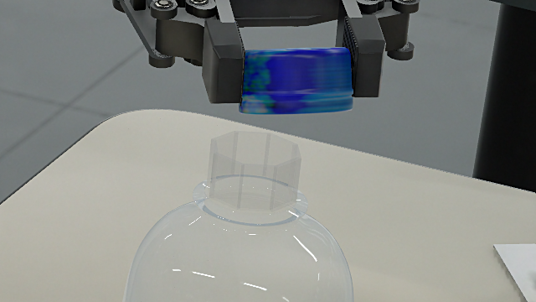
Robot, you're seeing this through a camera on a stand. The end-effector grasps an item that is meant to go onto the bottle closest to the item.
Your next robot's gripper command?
Swing the item's back end 8° right and 19° to the near side, pivoting on its bottom. Shift the item 9.9 mm left. Then slide it straight on.
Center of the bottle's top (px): [255, 148]
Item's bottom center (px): [296, 111]
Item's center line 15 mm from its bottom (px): [294, 56]
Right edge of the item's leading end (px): [353, 109]
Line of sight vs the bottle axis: 67°
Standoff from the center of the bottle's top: 12.3 mm
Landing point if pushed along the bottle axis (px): [291, 152]
